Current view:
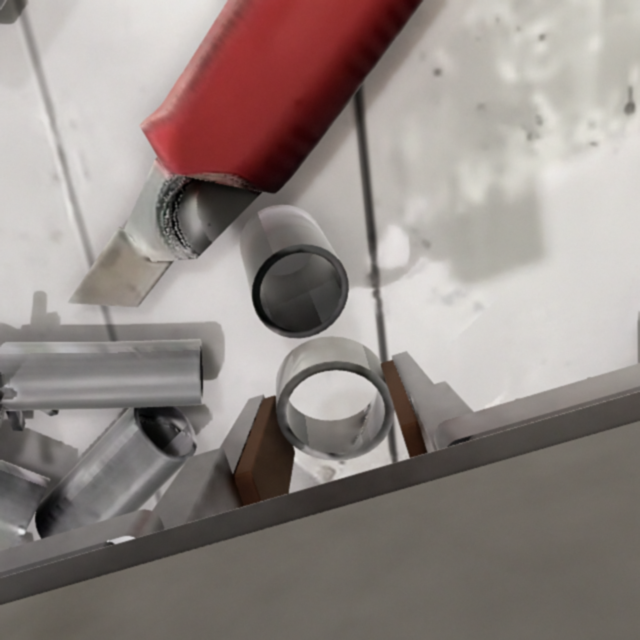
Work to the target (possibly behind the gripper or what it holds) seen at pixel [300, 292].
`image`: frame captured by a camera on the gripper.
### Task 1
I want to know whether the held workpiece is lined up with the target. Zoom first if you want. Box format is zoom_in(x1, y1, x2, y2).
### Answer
zoom_in(130, 170, 520, 560)
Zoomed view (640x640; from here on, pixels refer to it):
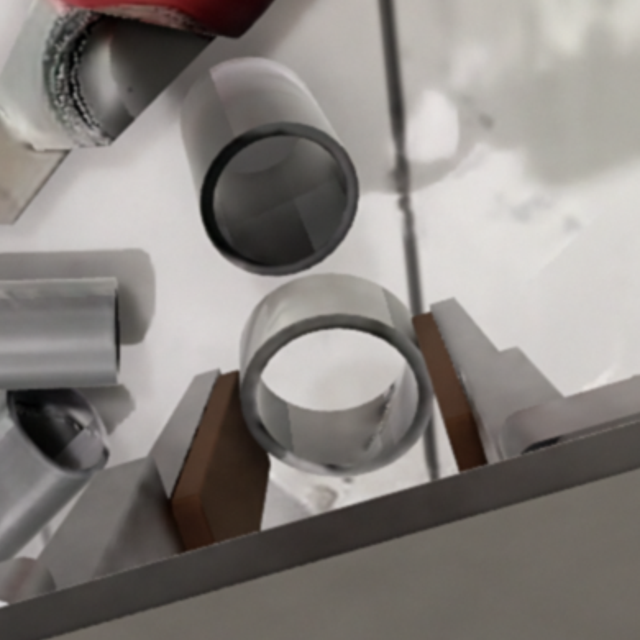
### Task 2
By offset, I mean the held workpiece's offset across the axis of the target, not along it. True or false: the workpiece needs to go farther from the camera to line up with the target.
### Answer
False
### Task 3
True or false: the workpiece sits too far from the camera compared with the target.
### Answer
True
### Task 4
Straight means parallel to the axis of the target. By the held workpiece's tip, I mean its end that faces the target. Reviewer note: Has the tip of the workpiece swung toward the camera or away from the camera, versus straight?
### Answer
The tip has swung 4° away from the camera.
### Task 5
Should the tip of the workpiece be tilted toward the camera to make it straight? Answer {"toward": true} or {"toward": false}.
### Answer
{"toward": true}
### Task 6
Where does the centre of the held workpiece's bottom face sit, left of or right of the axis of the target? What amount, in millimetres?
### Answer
Right, 1 mm
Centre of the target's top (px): (280,201)
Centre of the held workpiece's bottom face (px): (330,348)
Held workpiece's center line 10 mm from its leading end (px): (334,380)
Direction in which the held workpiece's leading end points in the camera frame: [-0.05, -0.35, 0.94]
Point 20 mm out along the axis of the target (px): (294,252)
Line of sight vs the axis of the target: 21°
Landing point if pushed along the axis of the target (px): (315,300)
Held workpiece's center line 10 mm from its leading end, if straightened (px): (340,383)
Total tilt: 5°
